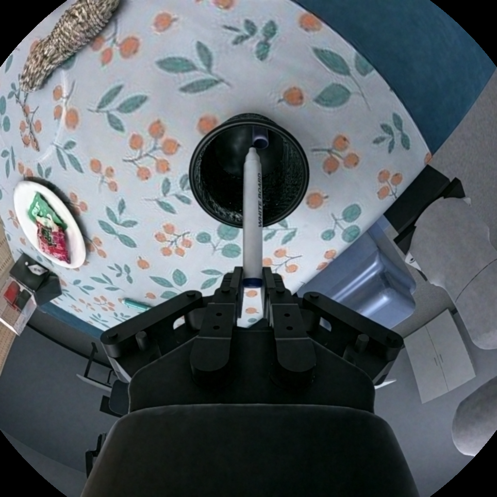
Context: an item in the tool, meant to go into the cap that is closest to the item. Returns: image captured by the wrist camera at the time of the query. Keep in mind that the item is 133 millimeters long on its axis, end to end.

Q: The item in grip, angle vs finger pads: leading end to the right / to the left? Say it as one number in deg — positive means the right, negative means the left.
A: 0
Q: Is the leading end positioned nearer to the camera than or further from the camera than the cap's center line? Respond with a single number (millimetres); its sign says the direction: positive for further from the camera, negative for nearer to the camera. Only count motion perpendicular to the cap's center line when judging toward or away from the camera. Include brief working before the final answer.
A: Leading end at (252, 145), cap at (260, 144)
Gap along the axis ≈ 6.0 mm
Pushed straight in, it lands at (252, 141)
Its miss has a component of 2.9 px nearer to the camera
Scale that way ≈ 0.69 px/mm
Offset = 2.9 / 0.69 = 4.2 mm
=> -4.2
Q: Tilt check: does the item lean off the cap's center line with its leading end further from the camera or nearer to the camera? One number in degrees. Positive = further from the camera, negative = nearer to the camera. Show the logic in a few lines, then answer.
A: If it were straight, the item would be seen about 45° from end-on
It's seen about 44° from end-on
Its back end leans 45 - 44 = 1° nearer to the camera, so its leading end points further from the camera
=> 1
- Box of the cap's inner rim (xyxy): [253, 139, 267, 148]
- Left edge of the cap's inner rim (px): (253, 144)
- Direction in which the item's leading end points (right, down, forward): [0.01, -0.95, 0.31]
